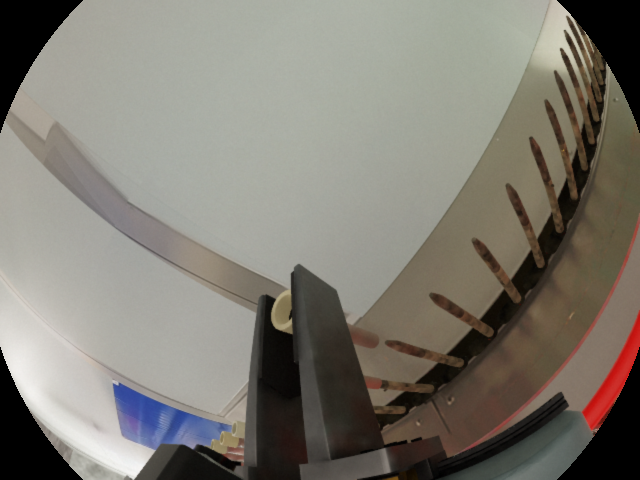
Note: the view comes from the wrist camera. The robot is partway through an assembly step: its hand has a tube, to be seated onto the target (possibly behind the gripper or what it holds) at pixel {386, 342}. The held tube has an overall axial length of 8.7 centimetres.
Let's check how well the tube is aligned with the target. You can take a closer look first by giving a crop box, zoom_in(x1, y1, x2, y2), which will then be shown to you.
zoom_in(330, 300, 430, 400)
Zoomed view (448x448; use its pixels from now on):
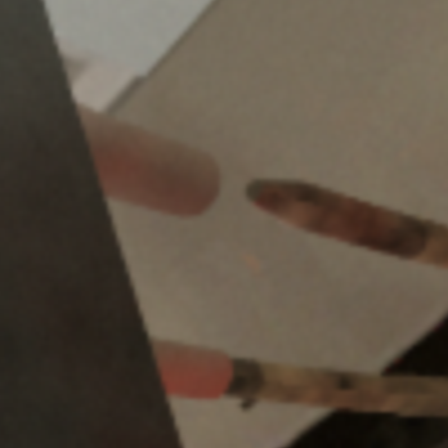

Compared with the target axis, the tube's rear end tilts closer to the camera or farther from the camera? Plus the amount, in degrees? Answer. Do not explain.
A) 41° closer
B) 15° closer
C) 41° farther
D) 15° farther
B

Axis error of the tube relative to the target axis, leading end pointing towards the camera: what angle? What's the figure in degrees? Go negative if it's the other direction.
-15

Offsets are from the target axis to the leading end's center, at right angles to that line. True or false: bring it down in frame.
False
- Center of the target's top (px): [253, 190]
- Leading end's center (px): [189, 182]
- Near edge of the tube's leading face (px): [219, 192]
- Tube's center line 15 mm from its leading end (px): [143, 168]
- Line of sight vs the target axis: 43°
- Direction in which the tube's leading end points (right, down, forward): [0.66, 0.48, 0.58]
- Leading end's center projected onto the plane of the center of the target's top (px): [247, 201]
